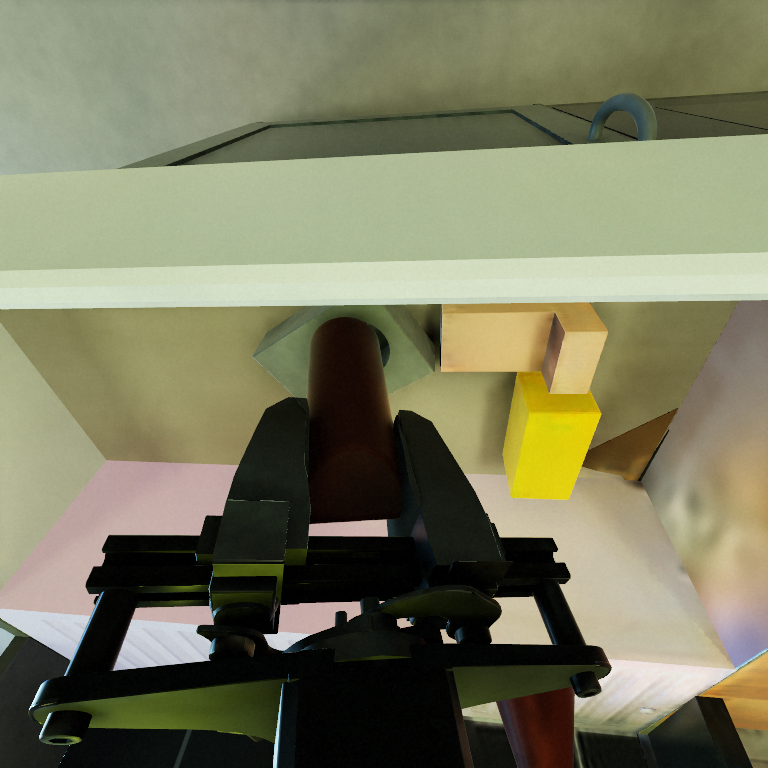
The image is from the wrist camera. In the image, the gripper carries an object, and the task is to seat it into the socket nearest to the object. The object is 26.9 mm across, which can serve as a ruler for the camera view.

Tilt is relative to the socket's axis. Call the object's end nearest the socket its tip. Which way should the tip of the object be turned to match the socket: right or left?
Right
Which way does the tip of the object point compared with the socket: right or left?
Left
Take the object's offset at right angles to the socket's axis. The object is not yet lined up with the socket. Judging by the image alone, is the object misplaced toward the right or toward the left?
Toward the left
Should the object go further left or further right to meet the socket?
right
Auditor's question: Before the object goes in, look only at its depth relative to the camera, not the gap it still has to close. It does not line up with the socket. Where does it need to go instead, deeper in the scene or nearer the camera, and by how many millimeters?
Deeper in the scene, 4.8 mm
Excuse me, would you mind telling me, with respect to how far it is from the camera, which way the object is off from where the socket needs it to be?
Too near the camera
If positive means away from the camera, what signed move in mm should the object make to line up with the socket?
+4.8 mm
